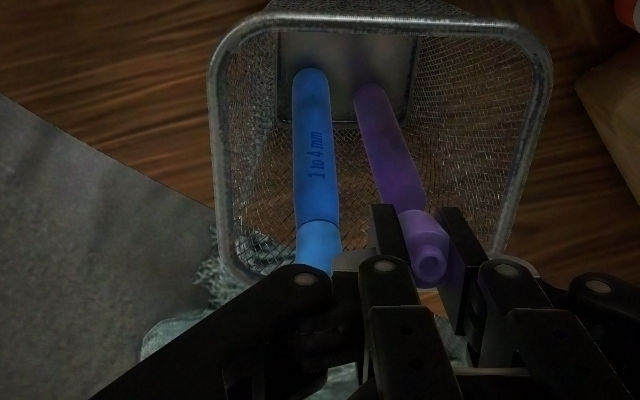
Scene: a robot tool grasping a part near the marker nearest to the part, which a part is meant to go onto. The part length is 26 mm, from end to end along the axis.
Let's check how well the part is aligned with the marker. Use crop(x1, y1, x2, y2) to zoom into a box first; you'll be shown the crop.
crop(280, 120, 520, 360)
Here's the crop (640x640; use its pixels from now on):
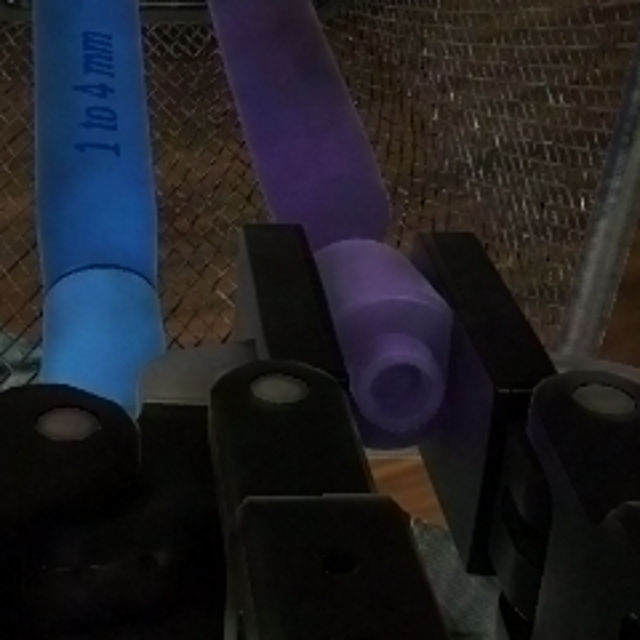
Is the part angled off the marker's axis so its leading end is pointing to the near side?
no
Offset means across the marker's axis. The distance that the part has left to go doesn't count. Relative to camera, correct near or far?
Far
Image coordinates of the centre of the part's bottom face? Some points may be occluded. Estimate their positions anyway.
(353, 300)
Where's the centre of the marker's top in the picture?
(334, 219)
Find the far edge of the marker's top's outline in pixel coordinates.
(348, 263)
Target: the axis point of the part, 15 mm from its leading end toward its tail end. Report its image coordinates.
(377, 350)
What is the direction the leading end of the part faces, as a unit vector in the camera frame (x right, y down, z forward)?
[-0.01, -0.30, 0.95]
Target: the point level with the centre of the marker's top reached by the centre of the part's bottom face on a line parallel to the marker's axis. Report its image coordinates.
(313, 168)
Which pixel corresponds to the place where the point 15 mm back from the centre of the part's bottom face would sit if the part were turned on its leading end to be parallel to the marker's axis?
(380, 386)
